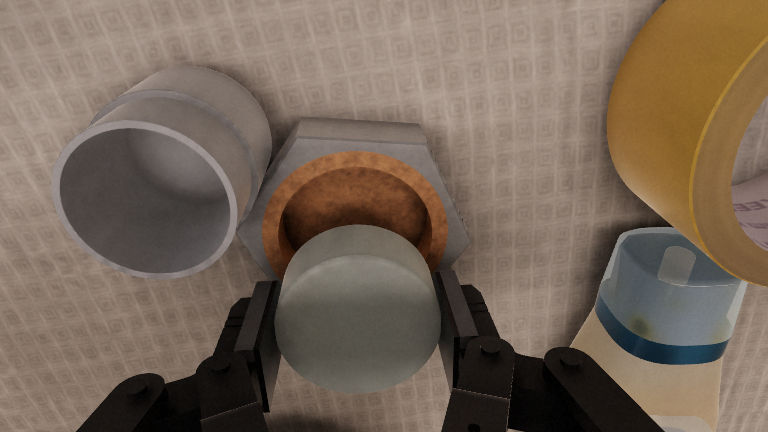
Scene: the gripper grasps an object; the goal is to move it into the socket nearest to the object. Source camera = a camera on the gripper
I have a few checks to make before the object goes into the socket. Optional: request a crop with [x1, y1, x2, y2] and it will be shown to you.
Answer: [200, 100, 500, 400]
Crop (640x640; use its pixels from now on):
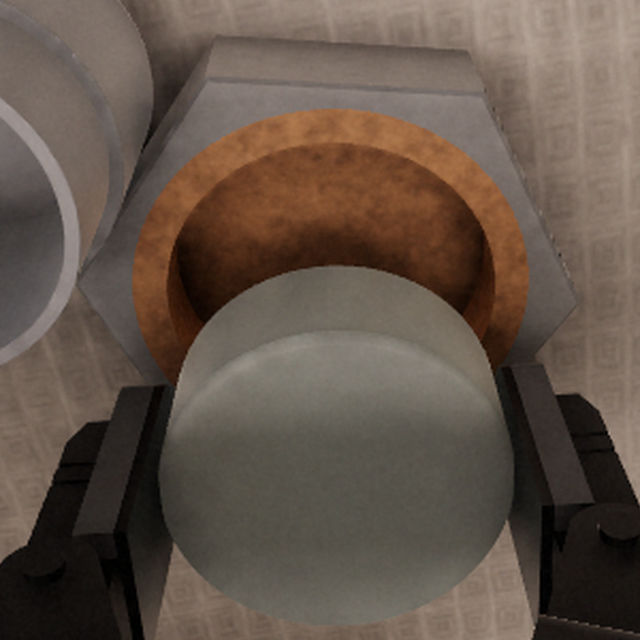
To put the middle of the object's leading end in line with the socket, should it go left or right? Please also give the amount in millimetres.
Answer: left, 0.1 mm
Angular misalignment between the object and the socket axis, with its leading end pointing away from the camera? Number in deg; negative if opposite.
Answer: 3.8
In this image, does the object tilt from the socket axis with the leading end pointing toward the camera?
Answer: no
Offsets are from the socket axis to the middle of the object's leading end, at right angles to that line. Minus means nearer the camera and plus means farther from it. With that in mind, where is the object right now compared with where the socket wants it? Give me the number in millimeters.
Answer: +16.5 mm
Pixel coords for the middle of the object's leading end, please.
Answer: [337, 408]
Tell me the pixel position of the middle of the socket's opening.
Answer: [332, 294]
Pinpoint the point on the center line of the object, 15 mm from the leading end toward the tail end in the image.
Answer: [338, 462]
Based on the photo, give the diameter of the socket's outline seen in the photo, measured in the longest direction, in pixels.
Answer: 327 px
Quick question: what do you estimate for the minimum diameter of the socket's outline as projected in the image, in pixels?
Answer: 281 px
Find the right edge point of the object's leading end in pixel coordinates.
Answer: [494, 402]
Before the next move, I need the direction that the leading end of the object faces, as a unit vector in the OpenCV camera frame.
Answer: [-0.06, -0.41, 0.91]
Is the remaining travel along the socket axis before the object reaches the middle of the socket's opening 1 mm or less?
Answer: no
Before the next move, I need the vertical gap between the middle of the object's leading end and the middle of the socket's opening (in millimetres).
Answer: 8.3 mm
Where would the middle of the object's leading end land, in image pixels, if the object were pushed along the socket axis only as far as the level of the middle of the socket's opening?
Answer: [336, 378]
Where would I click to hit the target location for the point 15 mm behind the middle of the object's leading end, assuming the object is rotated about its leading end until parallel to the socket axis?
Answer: [338, 468]
